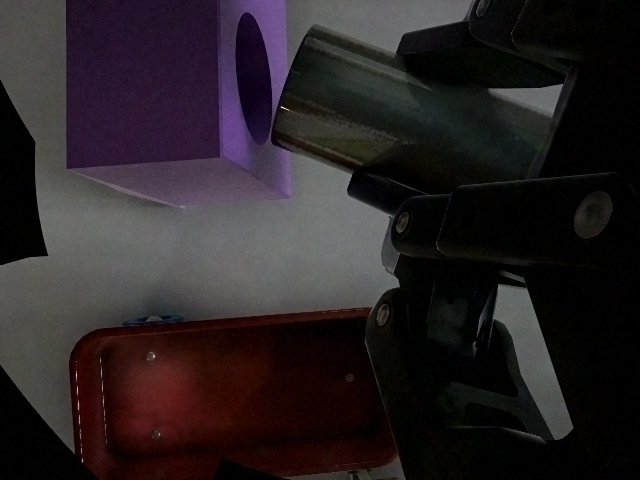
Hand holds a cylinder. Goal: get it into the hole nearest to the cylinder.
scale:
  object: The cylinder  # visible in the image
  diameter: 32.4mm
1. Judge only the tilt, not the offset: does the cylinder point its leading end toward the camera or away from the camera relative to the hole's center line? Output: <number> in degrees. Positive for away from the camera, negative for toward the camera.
-4
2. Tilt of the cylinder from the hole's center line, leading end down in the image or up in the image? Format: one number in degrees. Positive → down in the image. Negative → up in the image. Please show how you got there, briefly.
Leading end at (293, 84)
50 mm back along its center line: (475, 153)
If it were straight, that would be at (493, 65)
The difference has a component of 87.1 px down in the image
At about 4.06 px/mm, that's 87.1 / 4.06 = 21.5 mm
Its tail end leans asin(21.5 / 50) = 25° that way, so its leading end points up in the image
Final answer: -25
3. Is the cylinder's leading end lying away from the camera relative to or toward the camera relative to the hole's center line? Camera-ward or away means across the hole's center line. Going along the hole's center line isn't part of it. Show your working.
Leading end at (293, 84), hole at (255, 80)
Gap along the axis ≈ 10.6 mm
Pushed straight in, it lands at (253, 88)
Its miss has a component of 3.1 px toward the camera
Scale that way ≈ 1.0 px/mm
Offset = 3.1 / 1.0 = 3.1 mm
Final answer: toward
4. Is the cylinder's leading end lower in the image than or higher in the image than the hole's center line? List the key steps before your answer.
Leading end at (293, 84), hole at (255, 80)
Gap along the axis ≈ 10.6 mm
Pushed straight in, it lands at (253, 88)
Its miss has a component of 7.8 px down in the image
Scale that way ≈ 3.93 px/mm
Offset = 7.8 / 3.93 = 2.0 mm
Final answer: lower
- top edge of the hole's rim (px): (248, 12)
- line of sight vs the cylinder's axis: 83°
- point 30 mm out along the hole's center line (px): (369, 69)
